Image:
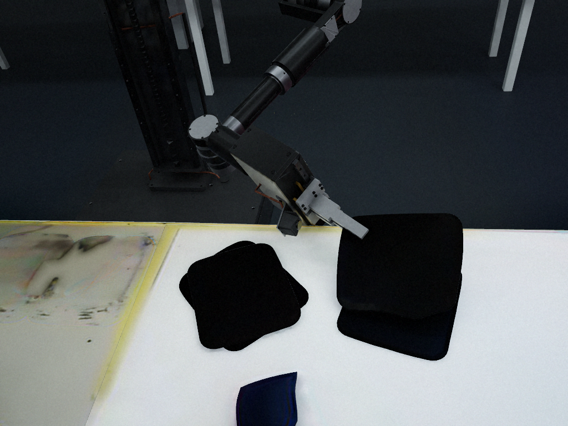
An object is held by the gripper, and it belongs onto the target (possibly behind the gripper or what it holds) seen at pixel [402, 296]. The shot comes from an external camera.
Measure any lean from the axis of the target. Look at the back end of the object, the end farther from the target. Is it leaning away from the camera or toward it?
Toward it
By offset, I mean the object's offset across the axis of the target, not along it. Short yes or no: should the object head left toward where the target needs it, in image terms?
No
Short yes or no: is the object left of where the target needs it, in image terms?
Yes
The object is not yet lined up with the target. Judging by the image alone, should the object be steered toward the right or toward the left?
Toward the right
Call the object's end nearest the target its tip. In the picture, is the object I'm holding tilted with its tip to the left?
No
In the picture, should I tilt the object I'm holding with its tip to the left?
Yes
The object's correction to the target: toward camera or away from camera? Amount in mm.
Toward camera, 18.0 mm.
